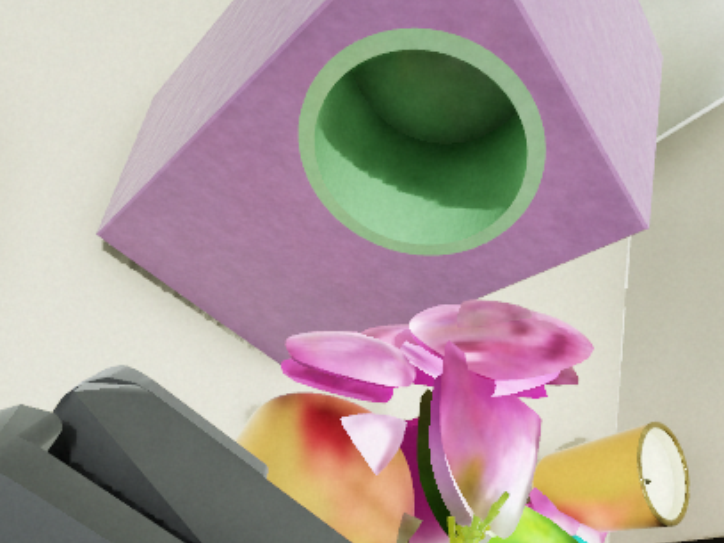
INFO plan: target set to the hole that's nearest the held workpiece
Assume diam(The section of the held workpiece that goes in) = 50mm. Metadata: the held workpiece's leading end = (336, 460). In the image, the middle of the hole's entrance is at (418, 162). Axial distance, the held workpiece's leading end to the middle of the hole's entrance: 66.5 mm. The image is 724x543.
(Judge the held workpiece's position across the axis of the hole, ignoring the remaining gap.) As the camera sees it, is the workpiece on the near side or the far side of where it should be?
the far side
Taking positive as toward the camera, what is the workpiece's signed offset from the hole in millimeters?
-30.7 mm
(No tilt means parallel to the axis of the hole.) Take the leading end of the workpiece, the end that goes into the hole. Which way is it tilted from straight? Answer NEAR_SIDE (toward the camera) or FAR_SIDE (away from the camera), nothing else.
FAR_SIDE
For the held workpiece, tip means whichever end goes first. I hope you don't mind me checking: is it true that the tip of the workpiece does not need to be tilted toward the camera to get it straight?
No
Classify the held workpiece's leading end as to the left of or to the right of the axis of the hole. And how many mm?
left, 2.9 mm
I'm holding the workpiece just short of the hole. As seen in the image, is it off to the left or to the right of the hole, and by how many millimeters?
To the left, 2.9 mm
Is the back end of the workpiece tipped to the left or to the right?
left
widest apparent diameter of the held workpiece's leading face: 184 px
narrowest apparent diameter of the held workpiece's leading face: 114 px
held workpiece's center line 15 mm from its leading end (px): (315, 504)
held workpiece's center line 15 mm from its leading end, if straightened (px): (323, 514)
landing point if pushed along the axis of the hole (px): (385, 252)
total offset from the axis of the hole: 30.9 mm
